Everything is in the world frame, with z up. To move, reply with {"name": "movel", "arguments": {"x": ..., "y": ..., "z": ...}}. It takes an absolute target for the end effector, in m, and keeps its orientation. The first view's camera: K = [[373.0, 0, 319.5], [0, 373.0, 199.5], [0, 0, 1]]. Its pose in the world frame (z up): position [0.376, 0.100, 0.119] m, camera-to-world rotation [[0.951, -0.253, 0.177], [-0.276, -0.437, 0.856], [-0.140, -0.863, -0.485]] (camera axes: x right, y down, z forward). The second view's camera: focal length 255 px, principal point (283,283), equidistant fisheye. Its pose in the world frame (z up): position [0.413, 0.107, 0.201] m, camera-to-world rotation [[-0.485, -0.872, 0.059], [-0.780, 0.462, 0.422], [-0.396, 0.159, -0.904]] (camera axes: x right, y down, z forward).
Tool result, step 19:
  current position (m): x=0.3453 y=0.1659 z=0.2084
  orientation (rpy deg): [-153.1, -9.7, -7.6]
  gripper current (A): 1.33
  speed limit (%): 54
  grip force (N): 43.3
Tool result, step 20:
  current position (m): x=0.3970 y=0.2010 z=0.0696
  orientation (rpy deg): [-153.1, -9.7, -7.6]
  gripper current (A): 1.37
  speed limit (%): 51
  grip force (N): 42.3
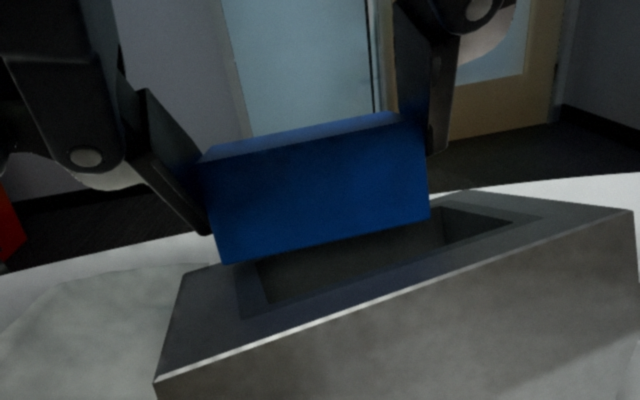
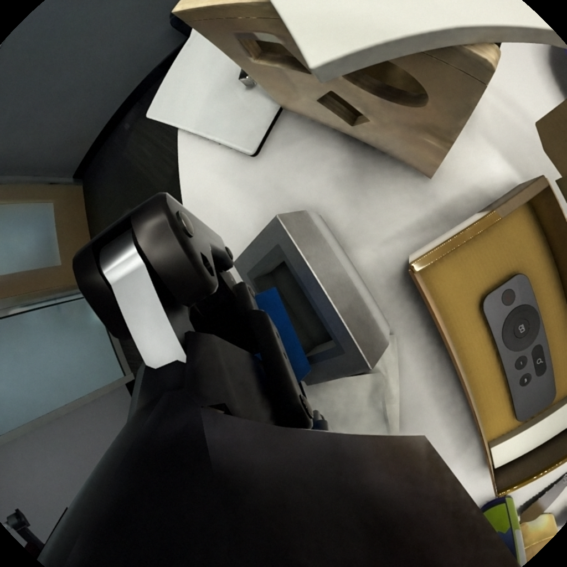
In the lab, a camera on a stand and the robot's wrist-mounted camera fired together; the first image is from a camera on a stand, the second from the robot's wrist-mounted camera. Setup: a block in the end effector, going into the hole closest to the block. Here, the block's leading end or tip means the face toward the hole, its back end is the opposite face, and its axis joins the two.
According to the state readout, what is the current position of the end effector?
x=0.3970 y=0.2010 z=0.0696

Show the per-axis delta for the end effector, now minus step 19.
x=0.0517 y=0.0351 z=-0.1388

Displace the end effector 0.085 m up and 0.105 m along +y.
{"name": "movel", "arguments": {"x": 0.3970, "y": 0.3060, "z": 0.1546}}

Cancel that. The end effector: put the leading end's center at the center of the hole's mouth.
{"name": "movel", "arguments": {"x": 0.4066, "y": 0.1832, "z": 0.0707}}
